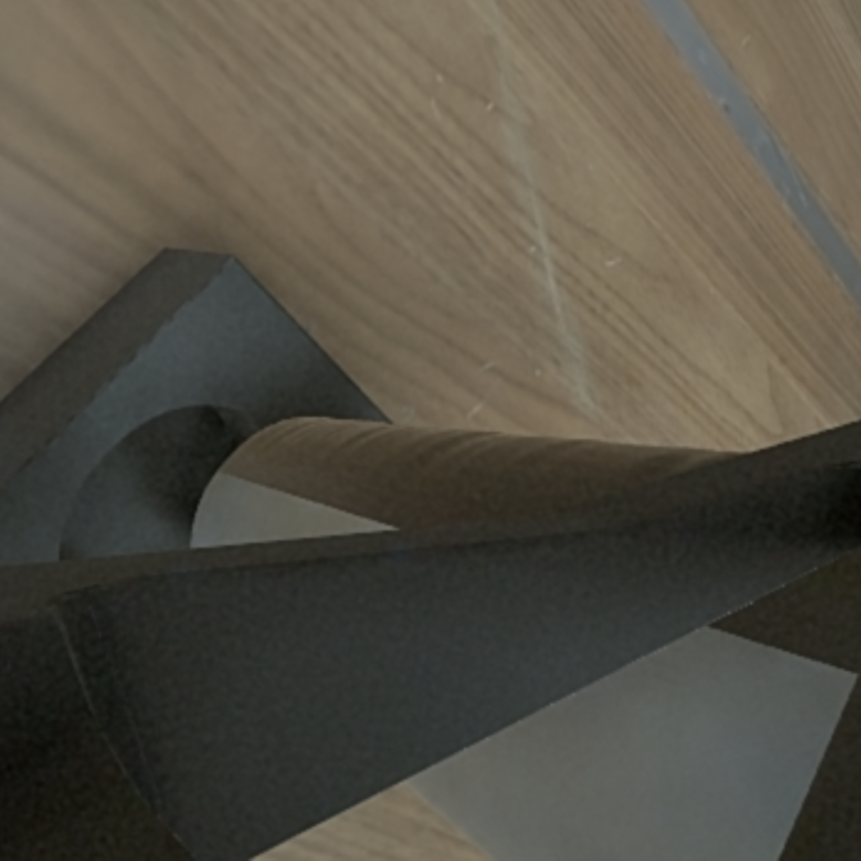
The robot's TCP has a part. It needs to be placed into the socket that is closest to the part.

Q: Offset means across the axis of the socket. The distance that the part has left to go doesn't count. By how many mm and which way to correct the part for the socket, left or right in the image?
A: 21.3 mm left
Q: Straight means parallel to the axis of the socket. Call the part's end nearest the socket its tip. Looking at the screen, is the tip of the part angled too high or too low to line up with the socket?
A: Too low
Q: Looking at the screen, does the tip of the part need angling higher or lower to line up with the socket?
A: Higher
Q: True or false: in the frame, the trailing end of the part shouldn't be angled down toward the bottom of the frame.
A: False
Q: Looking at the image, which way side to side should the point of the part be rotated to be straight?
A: Left
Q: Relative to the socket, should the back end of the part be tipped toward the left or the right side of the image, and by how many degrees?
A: Toward the right side, 6 degrees
